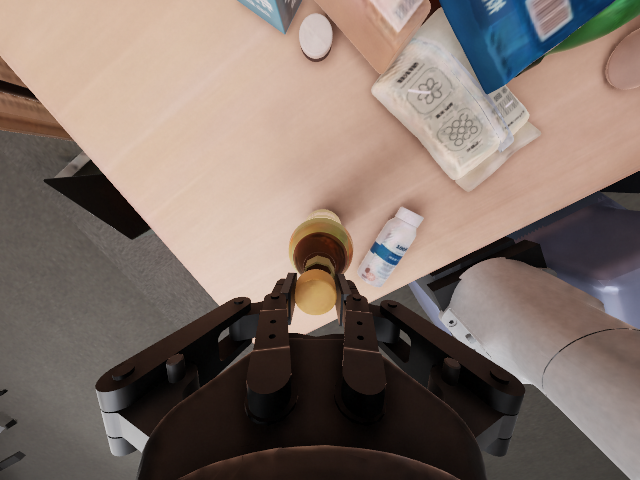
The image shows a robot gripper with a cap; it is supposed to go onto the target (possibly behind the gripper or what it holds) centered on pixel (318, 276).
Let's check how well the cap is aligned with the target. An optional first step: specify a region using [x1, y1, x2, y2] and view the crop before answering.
[270, 230, 370, 330]
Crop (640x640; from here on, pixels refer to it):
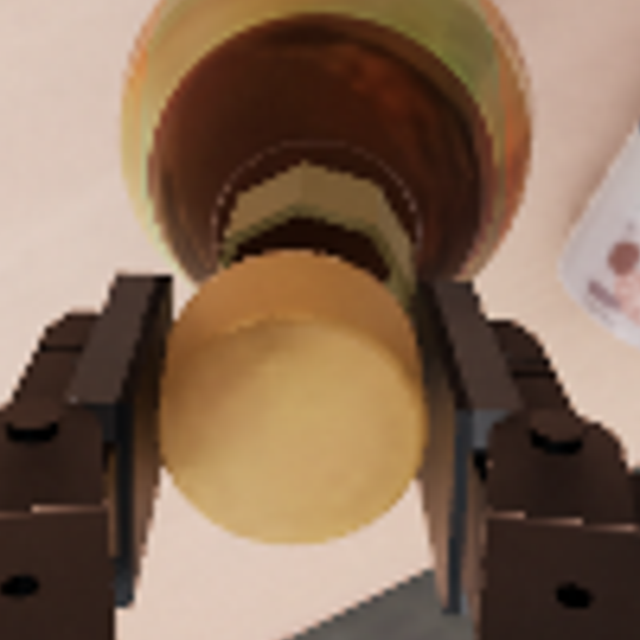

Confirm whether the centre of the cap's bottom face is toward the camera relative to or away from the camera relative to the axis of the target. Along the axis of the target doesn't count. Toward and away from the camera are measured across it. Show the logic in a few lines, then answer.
Leading end at [291, 361], target at [310, 298]
Gap along the axis ≈ 2.3 mm
Pushed straight on, it lands at [293, 352]
Its miss has a component of 55.2 px away from the camera
Scale that way ≈ 7.21 px/mm
Offset = 55.2 / 7.21 = 7.7 mm
=> Away

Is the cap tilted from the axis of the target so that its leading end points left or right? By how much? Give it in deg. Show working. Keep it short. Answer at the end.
Leading end at [291, 361]
10 mm back along its center line: [292, 407]
If it were straight, that would be at [286, 406]
The difference has a component of 5.7 px right
At about 8.66 px/mm, that's 5.7 / 8.66 = 0.7 mm
Its rear end leans asin(0.7 / 10) = 4° that way, so its leading end points left
=> 4° left

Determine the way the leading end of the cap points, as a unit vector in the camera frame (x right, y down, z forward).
[-0.02, -0.30, 0.95]

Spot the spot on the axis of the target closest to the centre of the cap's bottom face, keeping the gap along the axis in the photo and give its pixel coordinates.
[309, 307]
